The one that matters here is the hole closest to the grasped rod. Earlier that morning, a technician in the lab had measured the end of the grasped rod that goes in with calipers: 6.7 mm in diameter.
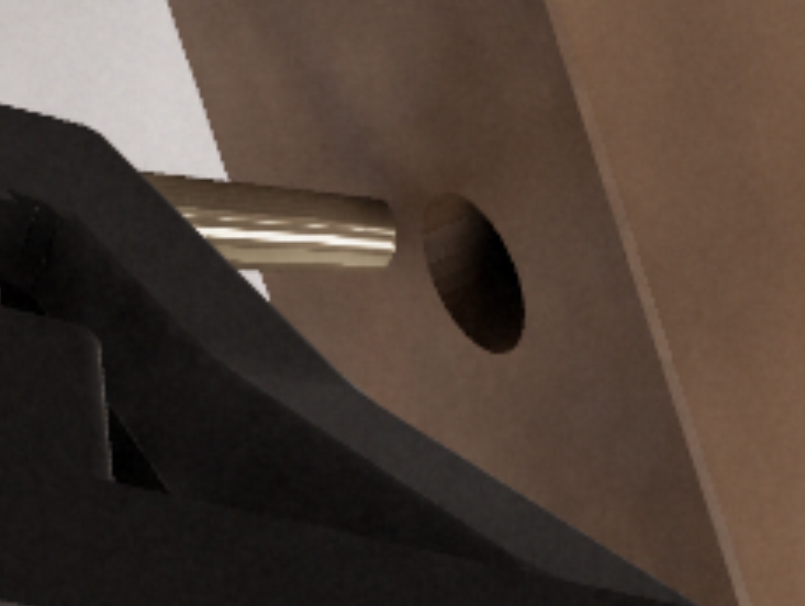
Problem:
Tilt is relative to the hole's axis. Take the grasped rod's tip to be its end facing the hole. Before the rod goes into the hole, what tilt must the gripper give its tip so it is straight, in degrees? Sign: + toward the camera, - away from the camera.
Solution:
+6°
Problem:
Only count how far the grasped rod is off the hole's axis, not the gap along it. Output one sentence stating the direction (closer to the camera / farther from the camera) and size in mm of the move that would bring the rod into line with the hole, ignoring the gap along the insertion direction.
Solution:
Move it 6.3 mm closer to the camera.
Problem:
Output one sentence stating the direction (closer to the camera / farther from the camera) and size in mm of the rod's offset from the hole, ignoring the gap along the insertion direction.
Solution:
The rod is 6.3 mm farther from the camera.
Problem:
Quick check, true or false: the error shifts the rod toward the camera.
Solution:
False
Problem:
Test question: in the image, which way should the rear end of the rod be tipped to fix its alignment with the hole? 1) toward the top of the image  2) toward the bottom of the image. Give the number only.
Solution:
2
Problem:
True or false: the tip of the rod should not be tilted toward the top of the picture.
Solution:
False
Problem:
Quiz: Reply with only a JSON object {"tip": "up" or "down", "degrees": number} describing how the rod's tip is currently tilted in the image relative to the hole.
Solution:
{"tip": "down", "degrees": 24}
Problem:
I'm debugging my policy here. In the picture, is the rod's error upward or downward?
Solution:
Upward
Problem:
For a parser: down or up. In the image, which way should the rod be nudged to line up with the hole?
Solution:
down
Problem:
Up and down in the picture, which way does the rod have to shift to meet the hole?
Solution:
Down
